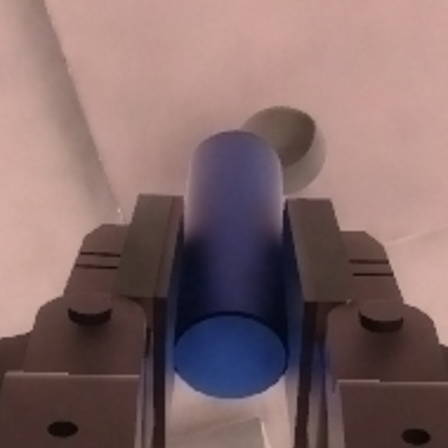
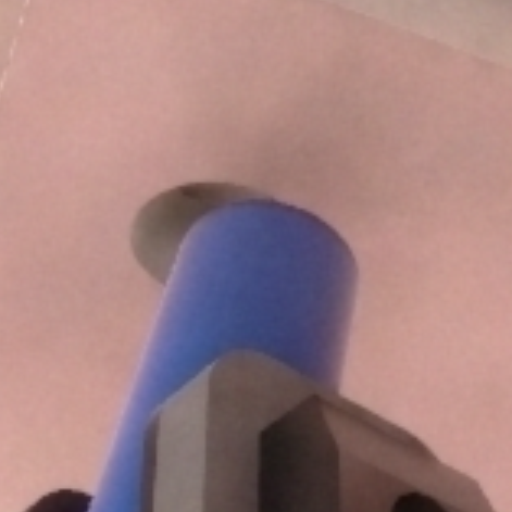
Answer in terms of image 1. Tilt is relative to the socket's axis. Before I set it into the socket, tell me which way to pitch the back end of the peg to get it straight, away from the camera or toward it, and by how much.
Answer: Toward the camera by 9°
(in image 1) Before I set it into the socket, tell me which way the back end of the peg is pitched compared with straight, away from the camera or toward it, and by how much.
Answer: Away from the camera by 9°
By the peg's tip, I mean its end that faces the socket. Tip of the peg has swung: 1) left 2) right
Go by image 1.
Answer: 2
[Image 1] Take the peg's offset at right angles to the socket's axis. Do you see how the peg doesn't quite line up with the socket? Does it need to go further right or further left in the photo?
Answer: It needs to go further right.
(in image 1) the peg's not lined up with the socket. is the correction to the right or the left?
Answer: to the right
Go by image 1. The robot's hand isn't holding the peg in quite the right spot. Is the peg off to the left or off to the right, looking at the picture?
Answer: It's off to the left.
